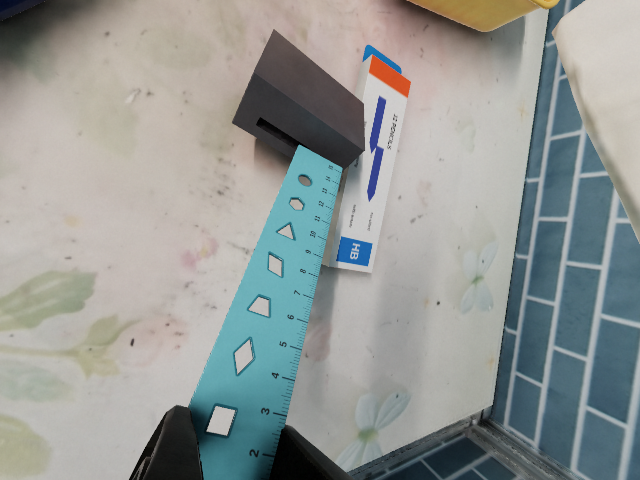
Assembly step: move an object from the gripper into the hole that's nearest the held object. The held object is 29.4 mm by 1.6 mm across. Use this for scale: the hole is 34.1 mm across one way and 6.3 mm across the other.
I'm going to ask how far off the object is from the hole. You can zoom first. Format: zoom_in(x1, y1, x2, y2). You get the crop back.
zoom_in(210, 80, 480, 350)
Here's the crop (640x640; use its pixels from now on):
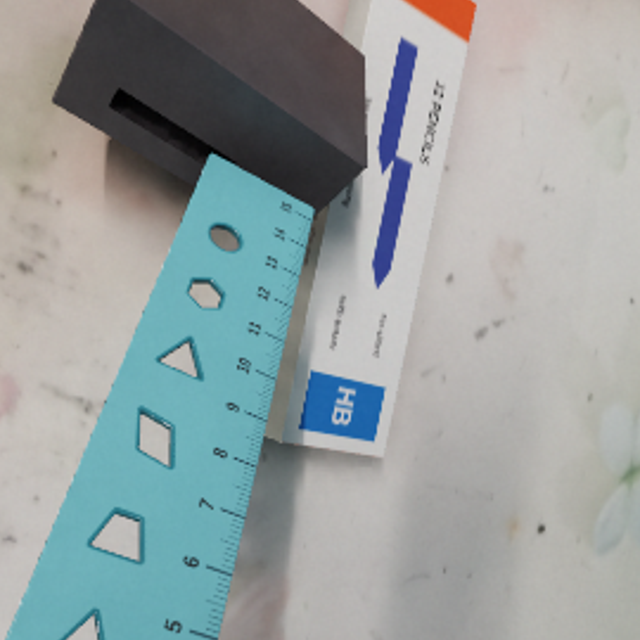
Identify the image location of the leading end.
(263, 183)
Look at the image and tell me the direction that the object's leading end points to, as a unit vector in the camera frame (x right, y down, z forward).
[0.19, -0.80, 0.57]
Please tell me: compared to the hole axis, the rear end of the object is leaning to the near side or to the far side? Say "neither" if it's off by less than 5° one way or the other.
neither
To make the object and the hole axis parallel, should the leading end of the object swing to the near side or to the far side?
near side
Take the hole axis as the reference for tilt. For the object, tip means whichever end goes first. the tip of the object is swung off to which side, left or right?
right
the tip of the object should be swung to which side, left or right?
left
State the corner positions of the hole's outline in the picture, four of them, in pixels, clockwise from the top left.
(118, 87), (237, 162), (224, 178), (108, 106)
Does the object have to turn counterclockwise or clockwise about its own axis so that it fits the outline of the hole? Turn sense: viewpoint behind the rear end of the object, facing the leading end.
clockwise
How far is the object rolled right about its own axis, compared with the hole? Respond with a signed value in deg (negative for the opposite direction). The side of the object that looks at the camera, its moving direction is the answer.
-9.6
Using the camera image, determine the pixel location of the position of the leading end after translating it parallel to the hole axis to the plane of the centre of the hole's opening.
(266, 155)
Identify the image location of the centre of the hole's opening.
(175, 135)
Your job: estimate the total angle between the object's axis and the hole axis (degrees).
7.3°
